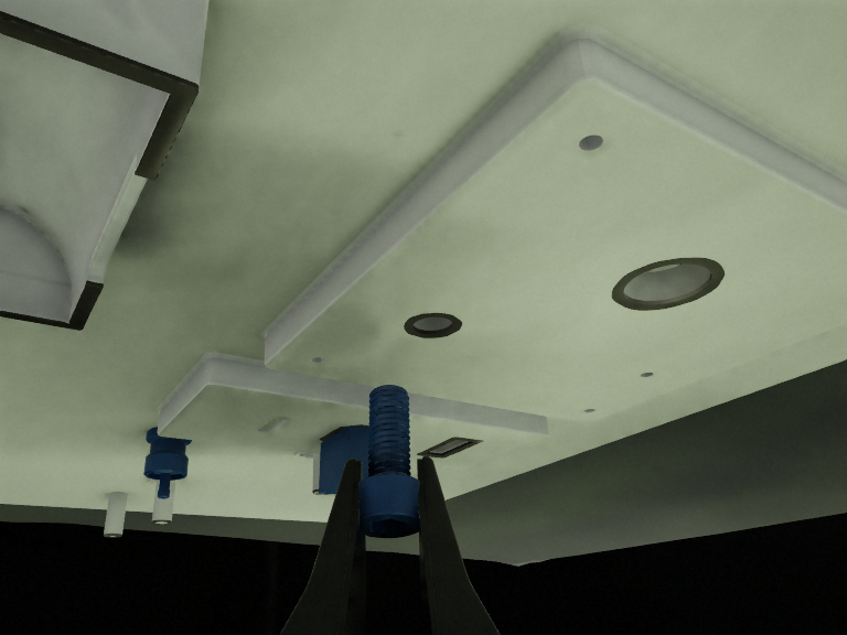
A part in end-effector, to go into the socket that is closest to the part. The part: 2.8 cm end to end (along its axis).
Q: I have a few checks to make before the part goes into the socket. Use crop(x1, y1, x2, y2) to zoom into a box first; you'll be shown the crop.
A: crop(260, 300, 540, 580)
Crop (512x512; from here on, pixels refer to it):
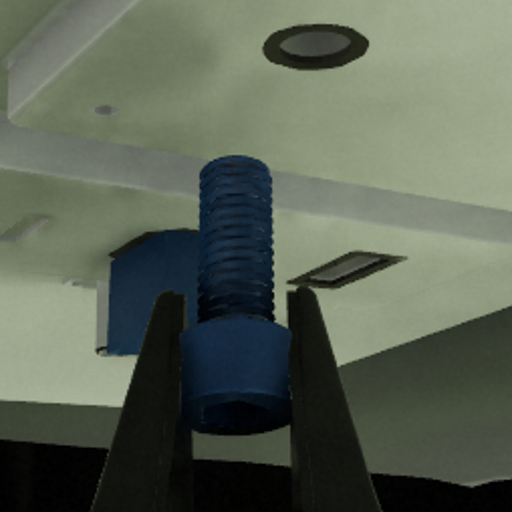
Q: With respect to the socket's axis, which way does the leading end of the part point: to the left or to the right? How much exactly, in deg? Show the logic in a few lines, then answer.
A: Leading end at (235, 174)
20 mm back along its center line: (236, 339)
If it were straight, that would be at (241, 349)
The difference has a component of 3.3 px to the left
At about 9.4 px/mm, that's 3.3 / 9.4 = 0.4 mm
Its back end leans asin(0.4 / 20) = 1° that way, so its leading end points to the right
=> right, 1 degree
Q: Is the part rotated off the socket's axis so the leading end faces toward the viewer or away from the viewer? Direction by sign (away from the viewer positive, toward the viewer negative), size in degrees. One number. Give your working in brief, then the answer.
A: If it were straight, the part would be seen about 70° from end-on
It's seen about 60° from end-on
Its back end leans 70 - 60 = 10° toward the viewer, so its leading end points away from the viewer
=> 10
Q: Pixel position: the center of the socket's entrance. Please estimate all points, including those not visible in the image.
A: (315, 47)
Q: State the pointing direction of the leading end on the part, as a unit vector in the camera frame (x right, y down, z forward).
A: [-0.03, -0.80, 0.59]
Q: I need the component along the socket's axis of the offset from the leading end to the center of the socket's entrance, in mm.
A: 15.3 mm
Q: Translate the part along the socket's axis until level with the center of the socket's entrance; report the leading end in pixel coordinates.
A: (232, 53)
